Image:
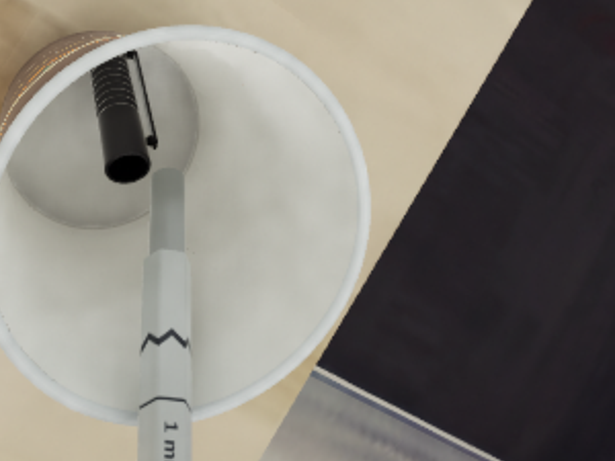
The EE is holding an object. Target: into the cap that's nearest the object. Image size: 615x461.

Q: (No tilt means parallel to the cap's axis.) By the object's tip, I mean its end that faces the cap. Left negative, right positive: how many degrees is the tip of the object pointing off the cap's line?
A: 10°

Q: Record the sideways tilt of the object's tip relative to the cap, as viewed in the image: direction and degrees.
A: Right, 10°

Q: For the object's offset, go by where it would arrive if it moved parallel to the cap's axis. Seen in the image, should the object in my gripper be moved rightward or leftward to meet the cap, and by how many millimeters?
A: Leftward, 9.5 mm

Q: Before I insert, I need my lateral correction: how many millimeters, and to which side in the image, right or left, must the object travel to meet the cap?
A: 9.5 mm, left
